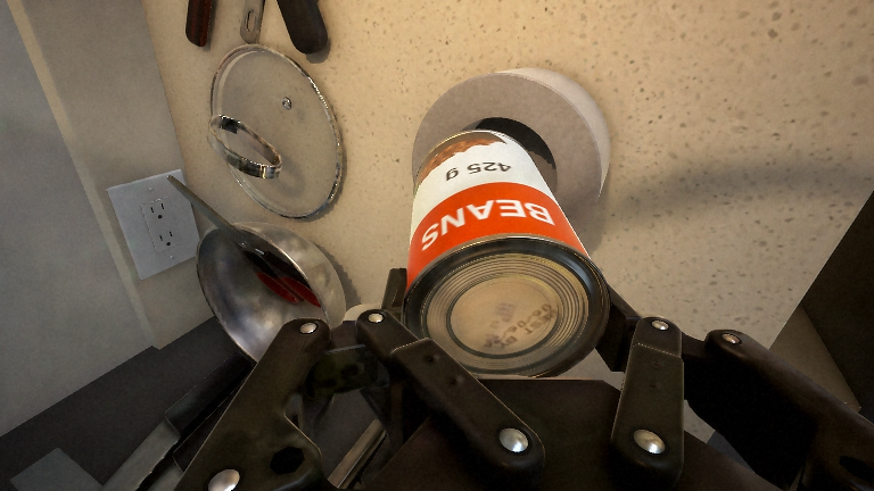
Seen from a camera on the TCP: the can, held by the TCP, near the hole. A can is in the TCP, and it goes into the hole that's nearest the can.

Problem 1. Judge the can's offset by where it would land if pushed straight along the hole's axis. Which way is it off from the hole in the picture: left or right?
Left
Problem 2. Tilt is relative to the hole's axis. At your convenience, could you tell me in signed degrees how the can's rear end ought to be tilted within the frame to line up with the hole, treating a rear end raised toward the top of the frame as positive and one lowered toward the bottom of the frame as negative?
+5.9°
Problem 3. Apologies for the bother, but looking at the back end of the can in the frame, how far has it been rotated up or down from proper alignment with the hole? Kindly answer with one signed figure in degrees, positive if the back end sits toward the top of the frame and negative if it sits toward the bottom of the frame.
-5.9°
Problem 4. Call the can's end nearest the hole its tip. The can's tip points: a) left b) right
a
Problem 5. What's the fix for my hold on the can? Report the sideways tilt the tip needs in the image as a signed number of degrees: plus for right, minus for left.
26.4°
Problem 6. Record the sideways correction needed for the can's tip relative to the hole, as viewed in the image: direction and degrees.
Right, 26.4°
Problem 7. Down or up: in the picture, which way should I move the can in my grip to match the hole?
up
